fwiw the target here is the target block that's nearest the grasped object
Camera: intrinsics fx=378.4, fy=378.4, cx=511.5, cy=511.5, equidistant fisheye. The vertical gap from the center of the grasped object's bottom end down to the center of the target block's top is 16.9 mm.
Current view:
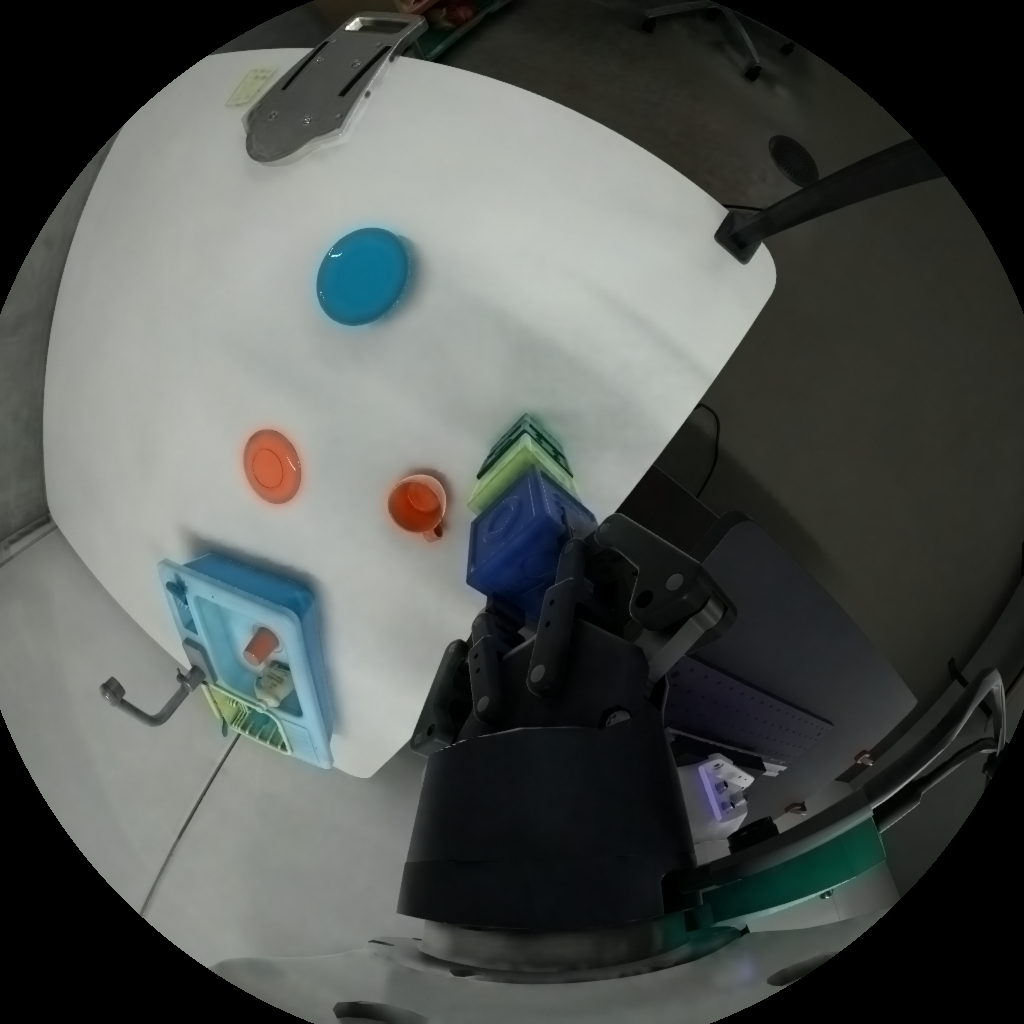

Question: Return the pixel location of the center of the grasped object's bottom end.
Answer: (533, 518)
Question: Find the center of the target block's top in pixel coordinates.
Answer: (524, 505)
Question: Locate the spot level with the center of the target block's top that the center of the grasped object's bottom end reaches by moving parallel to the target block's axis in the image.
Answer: (533, 508)
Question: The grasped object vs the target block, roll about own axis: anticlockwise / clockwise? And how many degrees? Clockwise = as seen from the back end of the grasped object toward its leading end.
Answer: 0.5° anticlockwise
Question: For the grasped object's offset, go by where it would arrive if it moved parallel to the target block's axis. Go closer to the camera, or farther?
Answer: Closer.
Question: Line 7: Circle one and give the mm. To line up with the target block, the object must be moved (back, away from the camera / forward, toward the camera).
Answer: Forward, toward the camera, 1.4 mm
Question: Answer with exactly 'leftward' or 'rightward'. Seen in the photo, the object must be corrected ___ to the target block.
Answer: leftward
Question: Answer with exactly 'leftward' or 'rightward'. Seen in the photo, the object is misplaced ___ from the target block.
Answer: rightward
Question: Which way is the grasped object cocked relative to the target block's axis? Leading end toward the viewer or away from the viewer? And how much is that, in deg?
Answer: 10.0° toward
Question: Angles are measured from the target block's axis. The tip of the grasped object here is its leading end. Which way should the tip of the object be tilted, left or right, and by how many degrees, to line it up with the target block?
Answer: Right, 5.6 degrees
